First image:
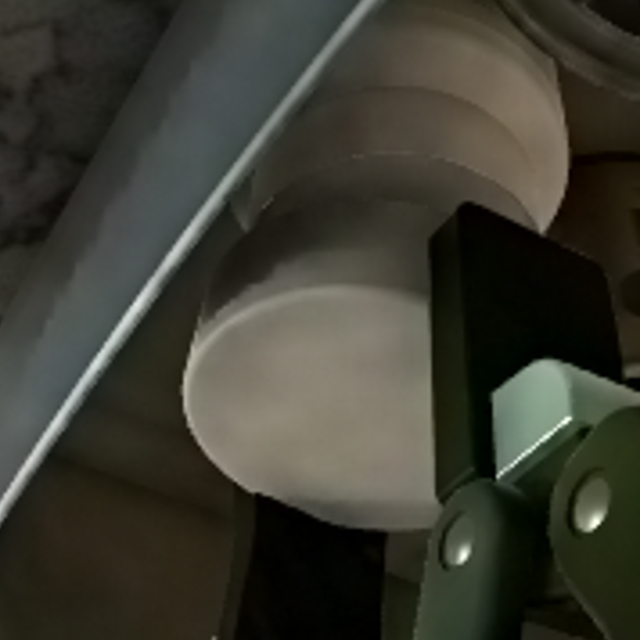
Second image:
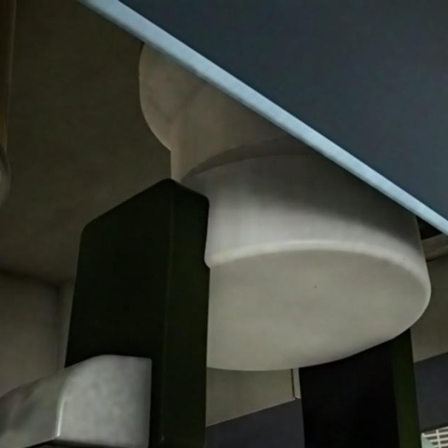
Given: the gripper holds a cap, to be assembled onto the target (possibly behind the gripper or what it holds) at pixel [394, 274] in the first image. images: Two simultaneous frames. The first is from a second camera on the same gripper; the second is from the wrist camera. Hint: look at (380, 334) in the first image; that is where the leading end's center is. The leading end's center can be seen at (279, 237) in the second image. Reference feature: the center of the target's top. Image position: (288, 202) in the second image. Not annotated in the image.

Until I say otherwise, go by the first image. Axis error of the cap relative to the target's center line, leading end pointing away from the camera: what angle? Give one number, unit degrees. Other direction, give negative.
-1

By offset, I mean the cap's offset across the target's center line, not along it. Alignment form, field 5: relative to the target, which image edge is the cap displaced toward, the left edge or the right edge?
Left edge

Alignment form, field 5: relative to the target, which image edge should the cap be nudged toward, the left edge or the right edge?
Right edge

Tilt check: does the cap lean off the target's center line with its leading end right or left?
Right

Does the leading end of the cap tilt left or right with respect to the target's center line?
Right

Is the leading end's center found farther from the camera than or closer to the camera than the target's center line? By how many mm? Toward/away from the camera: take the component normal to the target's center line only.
Farther, 2.9 mm

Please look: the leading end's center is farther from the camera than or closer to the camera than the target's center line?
Farther

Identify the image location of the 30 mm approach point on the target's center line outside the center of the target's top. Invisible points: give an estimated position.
(393, 452)

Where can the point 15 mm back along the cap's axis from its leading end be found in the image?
(369, 423)

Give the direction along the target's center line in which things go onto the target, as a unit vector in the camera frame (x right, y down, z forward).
[0.06, -0.77, 0.64]

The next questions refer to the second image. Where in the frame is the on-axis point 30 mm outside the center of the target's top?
(303, 362)

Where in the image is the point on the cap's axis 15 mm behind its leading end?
(288, 316)

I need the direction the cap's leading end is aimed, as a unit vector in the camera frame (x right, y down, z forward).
[-0.13, -0.87, 0.48]

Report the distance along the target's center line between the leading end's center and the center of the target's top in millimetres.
8.2 mm

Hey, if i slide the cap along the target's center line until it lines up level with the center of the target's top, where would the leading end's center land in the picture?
(275, 196)

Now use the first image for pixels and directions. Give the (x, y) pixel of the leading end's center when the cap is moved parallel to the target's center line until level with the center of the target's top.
(381, 289)

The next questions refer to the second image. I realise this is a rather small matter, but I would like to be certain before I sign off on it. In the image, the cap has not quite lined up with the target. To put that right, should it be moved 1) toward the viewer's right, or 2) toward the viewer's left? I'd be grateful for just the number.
1

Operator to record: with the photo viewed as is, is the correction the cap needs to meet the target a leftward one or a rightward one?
Rightward
